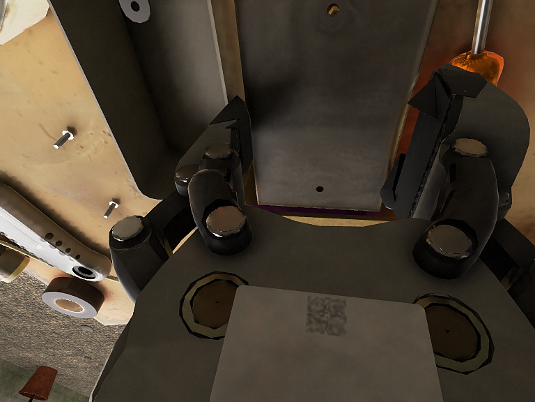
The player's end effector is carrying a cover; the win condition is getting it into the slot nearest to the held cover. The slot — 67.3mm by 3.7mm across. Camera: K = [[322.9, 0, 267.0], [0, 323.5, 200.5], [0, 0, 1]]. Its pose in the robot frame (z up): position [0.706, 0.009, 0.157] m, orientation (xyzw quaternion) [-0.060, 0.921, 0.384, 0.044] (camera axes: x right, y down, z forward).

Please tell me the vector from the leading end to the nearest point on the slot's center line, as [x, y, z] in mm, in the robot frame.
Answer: [7.6, 1.1, 1.5]
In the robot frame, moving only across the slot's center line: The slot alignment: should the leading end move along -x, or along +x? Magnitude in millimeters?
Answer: 7.6 mm +x
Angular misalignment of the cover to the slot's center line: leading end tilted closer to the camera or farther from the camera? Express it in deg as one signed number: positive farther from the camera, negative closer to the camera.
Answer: 1
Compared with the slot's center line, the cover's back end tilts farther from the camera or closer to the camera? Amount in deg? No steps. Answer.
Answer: 1 degree closer
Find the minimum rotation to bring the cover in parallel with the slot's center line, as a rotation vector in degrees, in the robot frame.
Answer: [1, 0, 1]
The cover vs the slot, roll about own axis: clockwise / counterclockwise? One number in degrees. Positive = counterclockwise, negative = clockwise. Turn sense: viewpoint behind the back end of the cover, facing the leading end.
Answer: 0
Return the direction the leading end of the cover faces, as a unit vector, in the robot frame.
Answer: [-0.13, 0.99, -0.01]
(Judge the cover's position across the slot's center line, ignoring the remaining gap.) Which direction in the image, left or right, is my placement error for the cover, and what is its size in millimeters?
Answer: Right, 7.7 mm
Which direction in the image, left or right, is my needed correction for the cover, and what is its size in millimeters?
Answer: Left, 7.7 mm
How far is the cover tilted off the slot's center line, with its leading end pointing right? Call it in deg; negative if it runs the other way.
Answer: -1
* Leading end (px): (317, 207)
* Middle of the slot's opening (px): (303, 210)
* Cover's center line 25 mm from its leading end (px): (320, 171)
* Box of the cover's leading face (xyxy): [257, 202, 380, 212]
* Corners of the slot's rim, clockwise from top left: (243, 204), (366, 210), (367, 215), (242, 209)
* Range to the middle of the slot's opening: 17.7 cm
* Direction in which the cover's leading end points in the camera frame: [0.05, 0.70, 0.71]
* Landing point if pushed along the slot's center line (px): (317, 208)
